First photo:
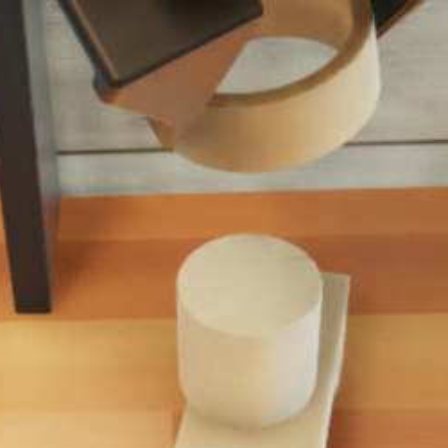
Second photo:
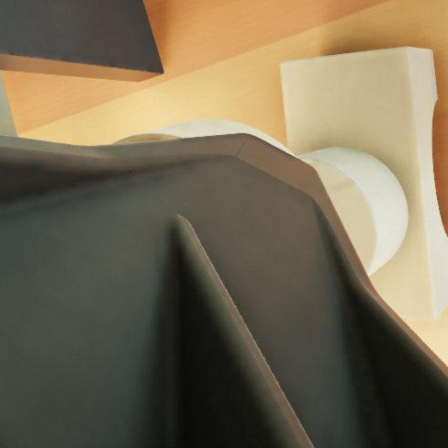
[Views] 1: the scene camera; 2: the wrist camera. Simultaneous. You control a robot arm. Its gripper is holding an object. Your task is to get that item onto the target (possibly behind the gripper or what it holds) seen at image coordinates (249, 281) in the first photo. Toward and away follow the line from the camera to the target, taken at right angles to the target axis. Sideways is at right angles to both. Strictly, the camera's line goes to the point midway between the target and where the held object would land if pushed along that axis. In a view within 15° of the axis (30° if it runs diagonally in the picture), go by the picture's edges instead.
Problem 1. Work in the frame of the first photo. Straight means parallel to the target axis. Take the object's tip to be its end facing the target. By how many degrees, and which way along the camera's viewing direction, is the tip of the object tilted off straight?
3° away from the camera

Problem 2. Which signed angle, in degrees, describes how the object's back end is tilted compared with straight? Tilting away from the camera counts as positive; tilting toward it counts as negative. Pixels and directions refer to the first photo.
-3°

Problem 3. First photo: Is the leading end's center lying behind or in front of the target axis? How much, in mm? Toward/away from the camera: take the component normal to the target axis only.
behind, 3.8 mm

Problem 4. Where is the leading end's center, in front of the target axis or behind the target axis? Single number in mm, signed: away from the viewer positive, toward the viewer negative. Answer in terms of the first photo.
3.8

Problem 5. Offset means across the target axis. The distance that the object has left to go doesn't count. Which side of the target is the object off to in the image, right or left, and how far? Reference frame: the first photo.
Right, 2.4 mm

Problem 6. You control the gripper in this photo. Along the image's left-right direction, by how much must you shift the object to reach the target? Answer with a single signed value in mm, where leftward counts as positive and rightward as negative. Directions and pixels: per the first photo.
+2.4 mm

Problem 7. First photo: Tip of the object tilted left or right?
Right

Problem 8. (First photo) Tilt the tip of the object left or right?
Left

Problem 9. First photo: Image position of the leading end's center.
[265, 96]

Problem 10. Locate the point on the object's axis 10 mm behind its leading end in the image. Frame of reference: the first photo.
[258, 52]

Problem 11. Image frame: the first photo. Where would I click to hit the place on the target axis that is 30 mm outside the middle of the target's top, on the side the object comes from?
[251, 165]

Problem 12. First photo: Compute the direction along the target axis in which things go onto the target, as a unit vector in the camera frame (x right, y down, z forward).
[0.05, 0.72, 0.69]

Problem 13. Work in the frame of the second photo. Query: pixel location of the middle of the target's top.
[302, 230]

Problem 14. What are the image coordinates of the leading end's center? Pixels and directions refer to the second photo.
[221, 248]

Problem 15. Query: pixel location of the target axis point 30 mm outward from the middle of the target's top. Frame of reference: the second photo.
[244, 259]

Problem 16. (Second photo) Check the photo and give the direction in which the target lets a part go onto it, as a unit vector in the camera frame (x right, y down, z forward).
[0.52, -0.03, 0.85]

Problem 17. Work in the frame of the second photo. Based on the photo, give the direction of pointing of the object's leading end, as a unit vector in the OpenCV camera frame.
[0.63, -0.11, 0.77]

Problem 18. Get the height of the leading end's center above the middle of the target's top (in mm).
42.8 mm

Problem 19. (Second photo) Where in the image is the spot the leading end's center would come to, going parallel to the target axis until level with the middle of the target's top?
[308, 209]

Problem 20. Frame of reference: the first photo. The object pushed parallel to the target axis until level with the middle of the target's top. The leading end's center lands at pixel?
[261, 268]
